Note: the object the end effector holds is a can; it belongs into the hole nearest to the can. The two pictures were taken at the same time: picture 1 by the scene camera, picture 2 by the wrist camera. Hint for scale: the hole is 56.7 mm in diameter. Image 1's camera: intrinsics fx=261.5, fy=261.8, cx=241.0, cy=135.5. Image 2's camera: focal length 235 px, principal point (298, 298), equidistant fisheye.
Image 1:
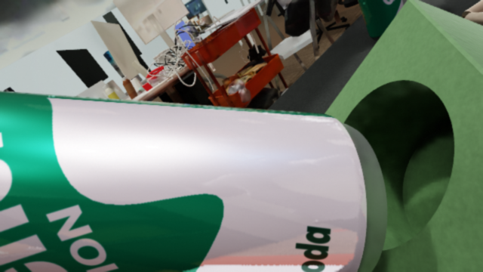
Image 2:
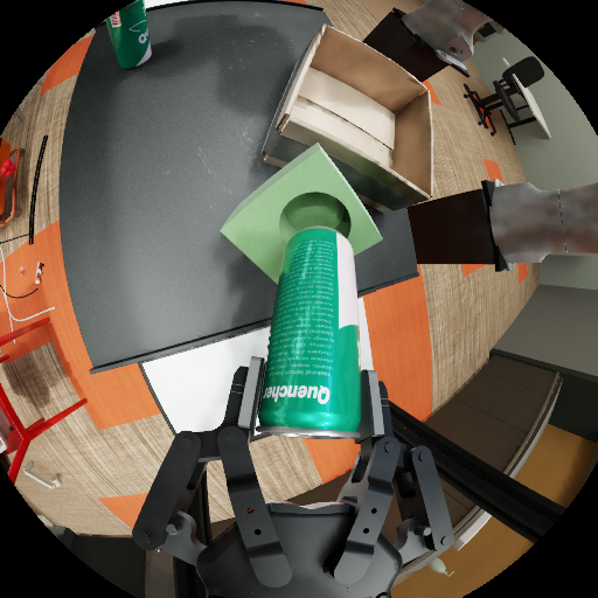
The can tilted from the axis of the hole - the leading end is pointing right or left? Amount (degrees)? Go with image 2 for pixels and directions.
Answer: right, 4 deg
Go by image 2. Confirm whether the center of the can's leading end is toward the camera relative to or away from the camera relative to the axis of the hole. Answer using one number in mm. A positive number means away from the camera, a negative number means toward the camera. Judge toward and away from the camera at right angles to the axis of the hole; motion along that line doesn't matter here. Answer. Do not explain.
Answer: 14.7
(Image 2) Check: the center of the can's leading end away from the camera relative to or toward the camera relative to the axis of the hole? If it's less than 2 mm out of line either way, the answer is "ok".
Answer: away
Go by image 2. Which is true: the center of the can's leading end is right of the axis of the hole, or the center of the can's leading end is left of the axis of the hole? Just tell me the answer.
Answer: right
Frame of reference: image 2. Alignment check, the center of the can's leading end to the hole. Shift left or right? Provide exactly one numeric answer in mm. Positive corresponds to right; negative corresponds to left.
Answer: -1.9
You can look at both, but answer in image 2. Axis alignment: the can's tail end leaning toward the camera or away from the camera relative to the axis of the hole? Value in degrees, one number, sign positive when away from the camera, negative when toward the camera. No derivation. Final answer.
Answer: 11
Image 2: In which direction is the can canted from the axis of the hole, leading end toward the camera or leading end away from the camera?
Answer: toward
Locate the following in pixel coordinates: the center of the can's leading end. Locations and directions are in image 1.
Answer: (339, 198)
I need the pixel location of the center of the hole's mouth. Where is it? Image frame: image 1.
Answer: (372, 161)
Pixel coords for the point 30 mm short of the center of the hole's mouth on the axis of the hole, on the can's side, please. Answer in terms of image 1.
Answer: (291, 139)
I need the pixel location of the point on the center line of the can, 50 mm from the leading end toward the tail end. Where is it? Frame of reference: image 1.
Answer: (178, 193)
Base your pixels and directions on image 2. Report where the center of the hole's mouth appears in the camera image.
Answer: (315, 226)
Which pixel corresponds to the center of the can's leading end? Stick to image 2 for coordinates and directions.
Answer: (319, 249)
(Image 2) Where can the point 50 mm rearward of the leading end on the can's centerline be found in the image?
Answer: (316, 301)
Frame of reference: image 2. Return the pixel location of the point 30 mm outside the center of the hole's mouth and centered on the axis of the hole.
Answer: (316, 244)
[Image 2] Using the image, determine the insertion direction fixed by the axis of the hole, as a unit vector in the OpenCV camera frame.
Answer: [0.04, -0.68, 0.73]
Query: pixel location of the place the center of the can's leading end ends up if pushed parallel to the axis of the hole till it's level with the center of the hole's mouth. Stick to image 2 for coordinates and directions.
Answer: (318, 242)
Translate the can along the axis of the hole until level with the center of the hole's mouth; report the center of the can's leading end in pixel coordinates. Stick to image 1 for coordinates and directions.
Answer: (370, 205)
